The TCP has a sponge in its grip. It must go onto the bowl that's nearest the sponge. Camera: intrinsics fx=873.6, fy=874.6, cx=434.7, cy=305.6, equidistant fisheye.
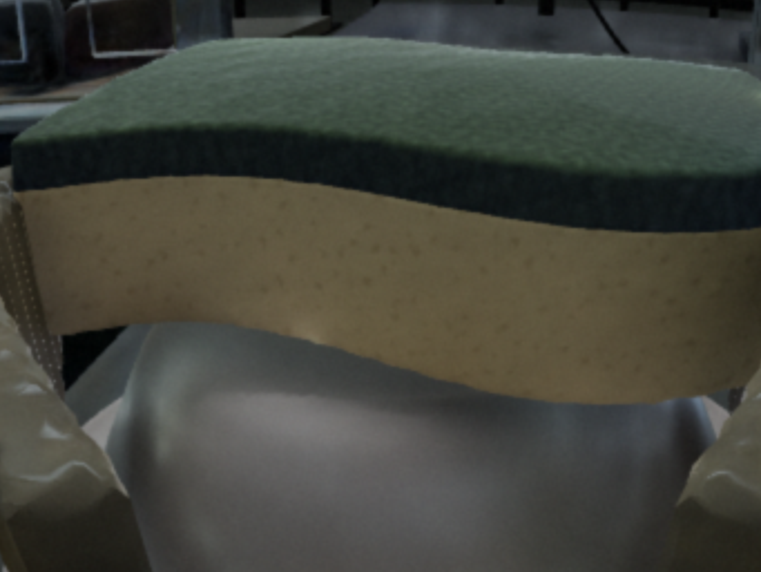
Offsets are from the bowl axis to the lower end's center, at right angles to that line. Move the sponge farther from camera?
No

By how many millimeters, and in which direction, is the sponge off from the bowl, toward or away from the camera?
5.6 mm away from the camera

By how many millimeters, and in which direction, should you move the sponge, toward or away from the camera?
5.6 mm toward the camera
